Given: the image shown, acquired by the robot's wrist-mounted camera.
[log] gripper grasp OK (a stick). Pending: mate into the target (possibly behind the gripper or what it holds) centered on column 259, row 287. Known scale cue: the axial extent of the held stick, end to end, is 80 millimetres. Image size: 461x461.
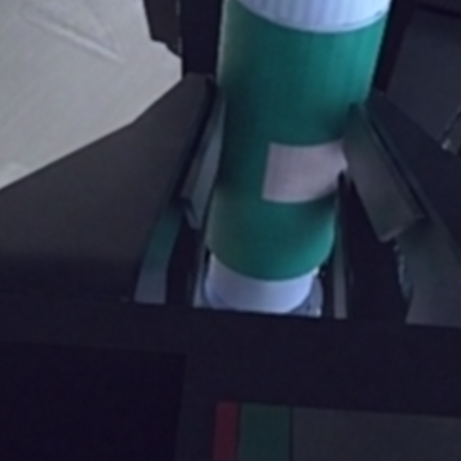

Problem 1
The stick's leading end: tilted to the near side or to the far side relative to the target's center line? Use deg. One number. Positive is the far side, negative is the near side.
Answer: 0
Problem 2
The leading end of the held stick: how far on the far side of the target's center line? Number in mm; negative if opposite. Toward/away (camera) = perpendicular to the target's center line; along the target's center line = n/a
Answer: 1.8
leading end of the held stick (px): (261, 275)
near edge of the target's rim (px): (252, 331)
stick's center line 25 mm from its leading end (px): (276, 183)
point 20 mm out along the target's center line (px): (272, 217)
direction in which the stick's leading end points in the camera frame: [-0.15, 0.71, 0.69]
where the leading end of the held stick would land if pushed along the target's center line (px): (260, 280)
